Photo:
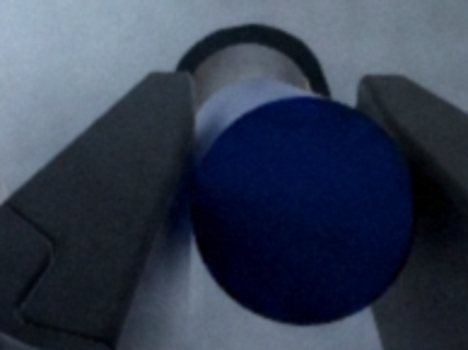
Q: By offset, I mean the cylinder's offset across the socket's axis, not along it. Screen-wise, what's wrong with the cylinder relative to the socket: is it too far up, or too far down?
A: It's too far down on the screen.
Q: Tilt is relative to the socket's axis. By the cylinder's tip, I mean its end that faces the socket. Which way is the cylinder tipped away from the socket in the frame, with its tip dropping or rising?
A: dropping
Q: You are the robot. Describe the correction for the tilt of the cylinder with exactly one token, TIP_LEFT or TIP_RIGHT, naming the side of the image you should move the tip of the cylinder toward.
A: TIP_RIGHT
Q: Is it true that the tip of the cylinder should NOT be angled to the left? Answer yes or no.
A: yes
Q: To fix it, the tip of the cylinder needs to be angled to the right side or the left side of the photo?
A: It needs to be angled to the right side.
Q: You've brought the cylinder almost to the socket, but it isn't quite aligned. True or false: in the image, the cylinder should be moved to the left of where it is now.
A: True
